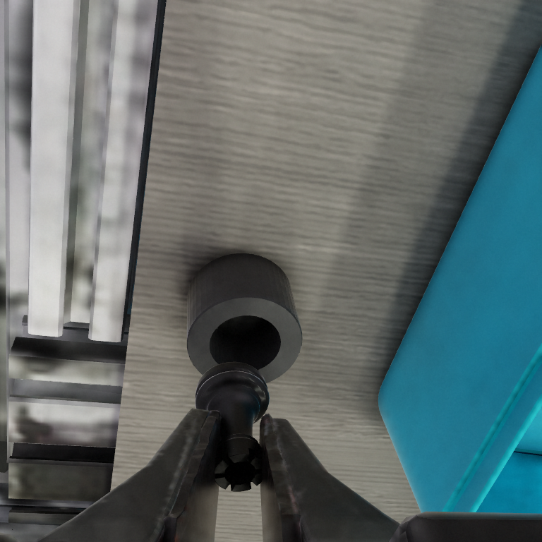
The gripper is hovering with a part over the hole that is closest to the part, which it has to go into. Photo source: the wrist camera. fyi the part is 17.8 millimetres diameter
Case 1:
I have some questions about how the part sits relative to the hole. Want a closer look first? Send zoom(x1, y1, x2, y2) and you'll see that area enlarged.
zoom(100, 230, 370, 500)
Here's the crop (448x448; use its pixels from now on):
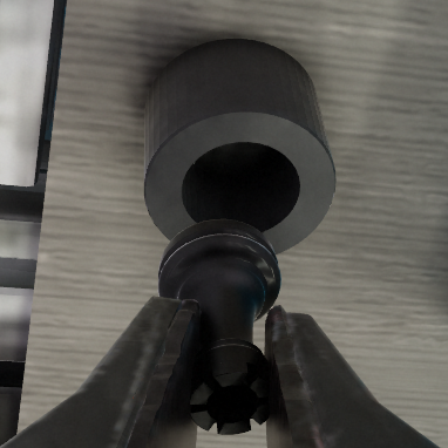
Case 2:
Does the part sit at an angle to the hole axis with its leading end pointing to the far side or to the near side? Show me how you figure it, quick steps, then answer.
Leading end at (217, 263)
20 mm back along its center line: (228, 362)
If it were straight, that would be at (225, 366)
The difference has a component of 3.6 px to the near side
At about 5.33 px/mm, that's 3.6 / 5.33 = 0.7 mm
Its back end leans asin(0.7 / 20) = 2° that way, so its leading end points to the far side
So: far side
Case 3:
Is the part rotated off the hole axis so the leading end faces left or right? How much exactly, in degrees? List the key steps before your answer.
Leading end at (217, 263)
20 mm back along its center line: (228, 362)
If it were straight, that would be at (225, 366)
The difference has a component of 2.7 px right
At about 7.62 px/mm, that's 2.7 / 7.62 = 0.4 mm
Its back end leans asin(0.4 / 20) = 1° that way, so its leading end points left
So: 1° left
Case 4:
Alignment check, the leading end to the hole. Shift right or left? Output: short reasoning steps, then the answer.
Leading end at (217, 263), hole at (241, 190)
Gap along the axis ≈ 16.6 mm
Pushed straight in, it lands at (212, 193)
Its miss has a component of 29.0 px left
Scale that way ≈ 6.2 px/mm
Offset = 29.0 / 6.2 = 4.7 mm
So: right
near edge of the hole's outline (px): (236, 142)
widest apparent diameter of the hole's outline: 119 px
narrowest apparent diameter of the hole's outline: 93 px
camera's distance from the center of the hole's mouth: 17.1 cm
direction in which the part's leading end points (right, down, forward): [-0.12, -0.49, 0.86]
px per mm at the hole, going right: 6.2
